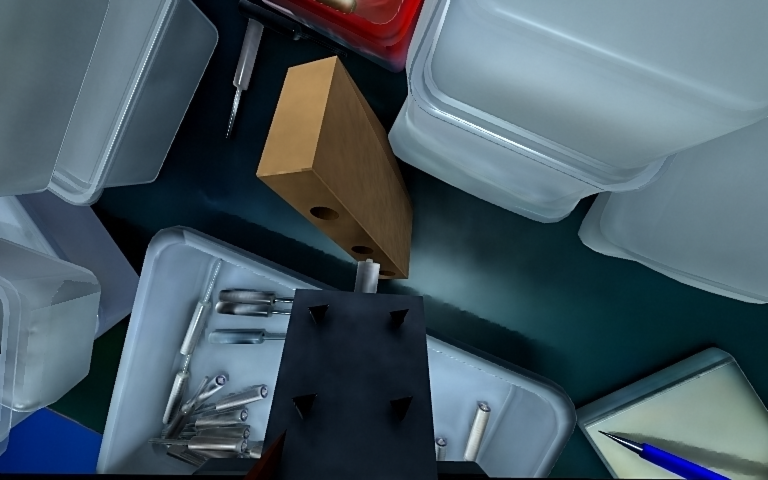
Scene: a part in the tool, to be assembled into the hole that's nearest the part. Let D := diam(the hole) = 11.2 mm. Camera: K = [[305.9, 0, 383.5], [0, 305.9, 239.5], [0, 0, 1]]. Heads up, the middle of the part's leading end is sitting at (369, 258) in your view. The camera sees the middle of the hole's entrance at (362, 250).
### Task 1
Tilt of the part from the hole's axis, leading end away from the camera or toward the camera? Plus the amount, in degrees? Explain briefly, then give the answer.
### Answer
If it were straight, the part would be seen about 72° from end-on
It's seen about 86° from end-on
Its tail end leans 86 - 72 = 14° away from the camera, so its leading end points toward the camera
Answer: toward, 14°

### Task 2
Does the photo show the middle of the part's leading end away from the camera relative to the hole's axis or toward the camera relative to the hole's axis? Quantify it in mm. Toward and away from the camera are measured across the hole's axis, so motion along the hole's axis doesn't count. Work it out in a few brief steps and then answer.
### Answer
Leading end at (369, 258), hole at (362, 250)
Gap along the axis ≈ 5.5 mm
Pushed straight in, it lands at (371, 248)
Its miss has a component of 3.0 px toward the camera
Scale that way ≈ 0.69 px/mm
Offset = 3.0 / 0.69 = 4.3 mm
Answer: toward, 4.3 mm

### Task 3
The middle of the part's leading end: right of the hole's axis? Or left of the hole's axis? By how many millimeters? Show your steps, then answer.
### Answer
Leading end at (369, 258), hole at (362, 250)
Gap along the axis ≈ 5.5 mm
Pushed straight in, it lands at (371, 248)
Its miss has a component of 8.4 px right
Scale that way ≈ 2.02 px/mm
Offset = 8.4 / 2.02 = 4.2 mm
Answer: right, 4.2 mm
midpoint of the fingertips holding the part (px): (345, 431)
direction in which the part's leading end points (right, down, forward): [0.13, -0.98, 0.13]
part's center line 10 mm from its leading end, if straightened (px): (367, 278)
